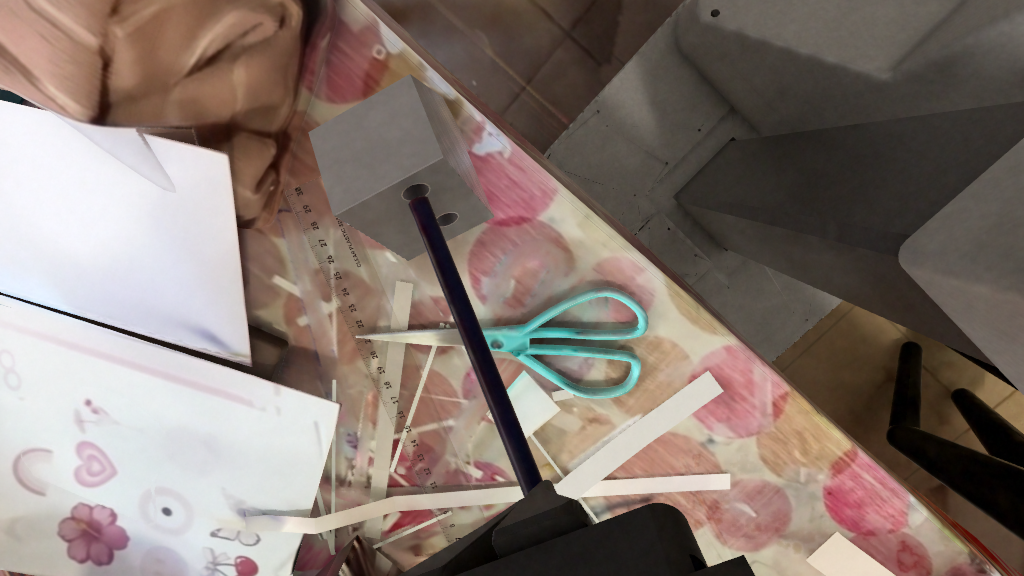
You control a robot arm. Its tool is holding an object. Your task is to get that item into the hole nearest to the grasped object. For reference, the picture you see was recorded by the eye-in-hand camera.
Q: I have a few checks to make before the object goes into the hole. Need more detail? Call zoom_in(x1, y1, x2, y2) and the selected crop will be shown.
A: zoom_in(340, 150, 480, 290)
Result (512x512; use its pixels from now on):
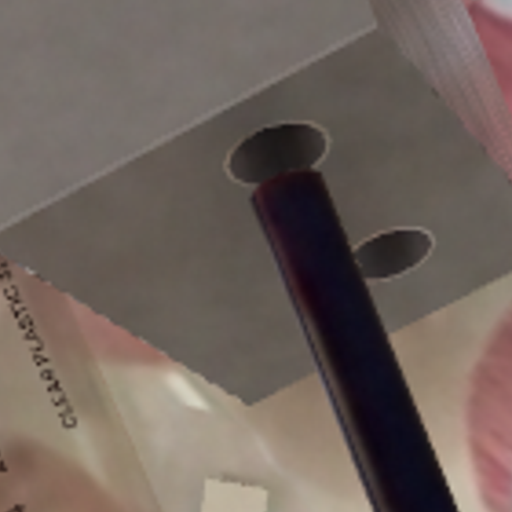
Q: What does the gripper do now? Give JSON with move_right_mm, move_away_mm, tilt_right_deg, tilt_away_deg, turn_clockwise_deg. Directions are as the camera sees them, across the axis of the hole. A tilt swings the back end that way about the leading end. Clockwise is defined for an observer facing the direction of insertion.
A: {"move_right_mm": 0.4, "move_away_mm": 3.1, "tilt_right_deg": -2, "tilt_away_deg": -9, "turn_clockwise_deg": 0}
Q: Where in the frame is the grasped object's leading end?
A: [285, 185]
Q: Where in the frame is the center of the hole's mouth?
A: [278, 154]
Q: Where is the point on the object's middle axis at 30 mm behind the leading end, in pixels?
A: [386, 438]
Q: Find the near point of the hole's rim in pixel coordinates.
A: [268, 127]
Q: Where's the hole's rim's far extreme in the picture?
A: [287, 180]
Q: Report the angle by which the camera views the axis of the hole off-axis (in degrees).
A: 57 degrees
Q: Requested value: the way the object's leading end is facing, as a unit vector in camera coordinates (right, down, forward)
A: [-0.38, -0.90, 0.18]
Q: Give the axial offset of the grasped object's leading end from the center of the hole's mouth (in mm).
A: 6 mm
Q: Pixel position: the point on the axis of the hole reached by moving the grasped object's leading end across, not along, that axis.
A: [294, 198]
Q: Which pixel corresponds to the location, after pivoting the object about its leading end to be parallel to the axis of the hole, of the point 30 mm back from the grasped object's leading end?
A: [374, 427]
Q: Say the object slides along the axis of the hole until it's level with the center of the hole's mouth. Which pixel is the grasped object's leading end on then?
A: [268, 140]
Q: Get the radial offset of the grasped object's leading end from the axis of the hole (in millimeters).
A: 3 mm
